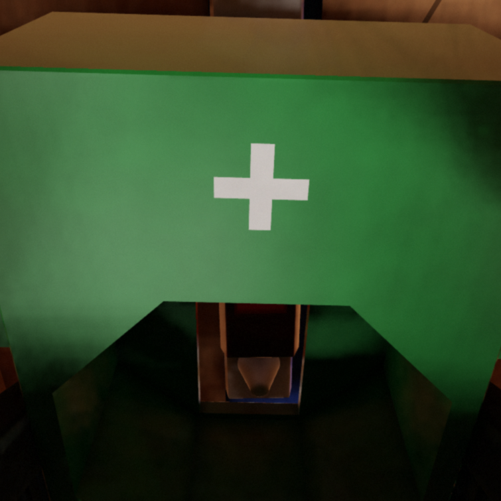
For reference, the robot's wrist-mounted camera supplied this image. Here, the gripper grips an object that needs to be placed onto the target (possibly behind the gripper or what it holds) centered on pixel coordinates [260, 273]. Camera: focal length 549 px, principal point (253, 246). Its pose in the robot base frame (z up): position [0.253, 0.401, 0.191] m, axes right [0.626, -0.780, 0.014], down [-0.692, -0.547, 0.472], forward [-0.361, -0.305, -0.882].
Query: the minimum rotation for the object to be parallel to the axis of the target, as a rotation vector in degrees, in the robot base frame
[-1, 3, 0]
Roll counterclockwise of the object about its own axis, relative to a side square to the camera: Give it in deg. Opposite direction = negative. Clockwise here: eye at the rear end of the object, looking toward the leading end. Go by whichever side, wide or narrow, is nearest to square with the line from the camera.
-1
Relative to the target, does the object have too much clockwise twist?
Yes.
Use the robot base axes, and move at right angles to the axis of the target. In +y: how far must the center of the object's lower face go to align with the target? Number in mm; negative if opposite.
1.0
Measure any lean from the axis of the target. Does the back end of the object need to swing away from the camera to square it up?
No
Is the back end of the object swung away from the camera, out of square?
Yes
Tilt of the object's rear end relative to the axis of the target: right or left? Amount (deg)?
Left, 1°
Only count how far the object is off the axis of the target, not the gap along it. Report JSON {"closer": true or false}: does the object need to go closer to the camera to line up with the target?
{"closer": true}
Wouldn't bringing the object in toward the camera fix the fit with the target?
Yes
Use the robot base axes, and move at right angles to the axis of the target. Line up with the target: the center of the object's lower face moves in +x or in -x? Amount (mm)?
+x, 3.9 mm
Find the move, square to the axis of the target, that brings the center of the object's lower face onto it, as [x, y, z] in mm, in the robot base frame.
[3.9, 1.0, 0.0]
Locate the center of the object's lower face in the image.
(252, 307)
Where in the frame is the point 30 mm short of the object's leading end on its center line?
(251, 440)
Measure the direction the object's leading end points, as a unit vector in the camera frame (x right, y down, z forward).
[0.00, -0.51, 0.86]
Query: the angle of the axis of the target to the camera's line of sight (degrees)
31°
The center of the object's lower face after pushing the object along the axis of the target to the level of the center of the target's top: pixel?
(251, 290)
